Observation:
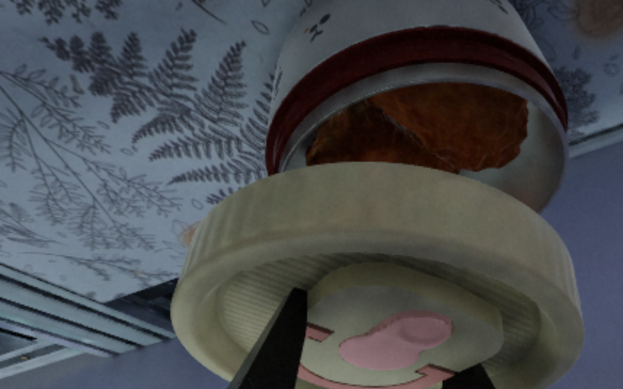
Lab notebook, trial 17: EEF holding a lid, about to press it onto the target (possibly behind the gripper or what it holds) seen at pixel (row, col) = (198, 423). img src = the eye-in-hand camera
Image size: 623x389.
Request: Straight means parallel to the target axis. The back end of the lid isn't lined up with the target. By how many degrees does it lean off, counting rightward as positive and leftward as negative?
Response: -9°

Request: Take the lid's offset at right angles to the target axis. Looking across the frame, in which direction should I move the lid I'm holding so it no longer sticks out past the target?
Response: To the right.

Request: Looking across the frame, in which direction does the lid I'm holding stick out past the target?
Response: To the left.

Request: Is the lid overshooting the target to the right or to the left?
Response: left

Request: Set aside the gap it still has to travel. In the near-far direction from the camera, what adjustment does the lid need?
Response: Move it farther from the camera.

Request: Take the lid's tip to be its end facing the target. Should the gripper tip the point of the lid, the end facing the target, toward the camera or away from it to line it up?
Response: Toward the camera

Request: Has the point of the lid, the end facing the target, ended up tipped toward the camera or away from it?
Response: Away from it
